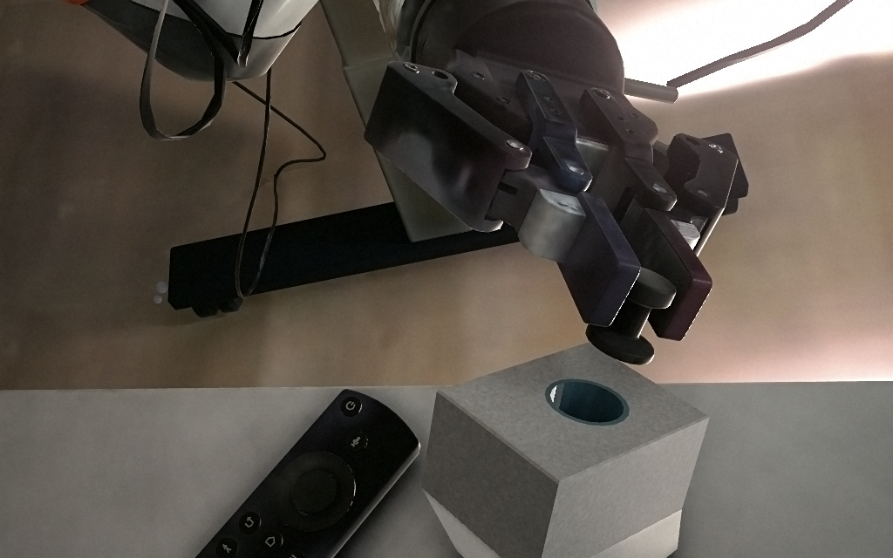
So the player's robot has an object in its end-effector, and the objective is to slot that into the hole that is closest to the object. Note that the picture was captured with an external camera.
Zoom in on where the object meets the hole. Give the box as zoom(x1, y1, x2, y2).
zoom(480, 260, 720, 500)
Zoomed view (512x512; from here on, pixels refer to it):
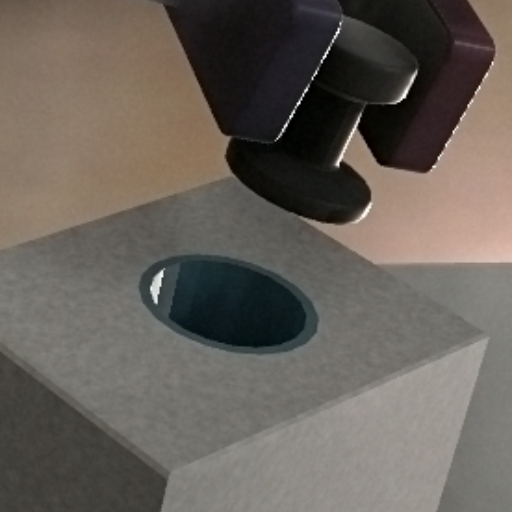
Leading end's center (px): (293, 186)
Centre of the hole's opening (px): (228, 302)
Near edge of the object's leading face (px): (288, 214)
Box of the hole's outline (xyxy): [151, 260, 306, 346]
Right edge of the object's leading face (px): (364, 217)
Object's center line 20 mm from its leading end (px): (355, 52)
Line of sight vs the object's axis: 69°
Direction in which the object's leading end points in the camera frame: [-0.33, 0.87, 0.36]
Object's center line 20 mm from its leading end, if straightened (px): (327, 49)
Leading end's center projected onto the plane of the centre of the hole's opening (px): (268, 288)
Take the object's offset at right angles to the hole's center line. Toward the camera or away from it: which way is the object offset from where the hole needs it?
Away
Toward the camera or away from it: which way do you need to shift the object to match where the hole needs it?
Toward
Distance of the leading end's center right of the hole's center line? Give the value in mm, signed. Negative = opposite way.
4.6
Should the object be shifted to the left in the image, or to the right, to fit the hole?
It should be shifted to the left.
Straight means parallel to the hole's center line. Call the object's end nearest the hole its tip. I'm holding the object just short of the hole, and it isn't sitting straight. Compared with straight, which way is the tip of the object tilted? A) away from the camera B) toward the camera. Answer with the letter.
B
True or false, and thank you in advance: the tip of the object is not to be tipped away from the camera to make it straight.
False
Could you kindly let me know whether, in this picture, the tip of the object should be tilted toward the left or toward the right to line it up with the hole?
The tip should be tilted toward the right.
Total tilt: 12°
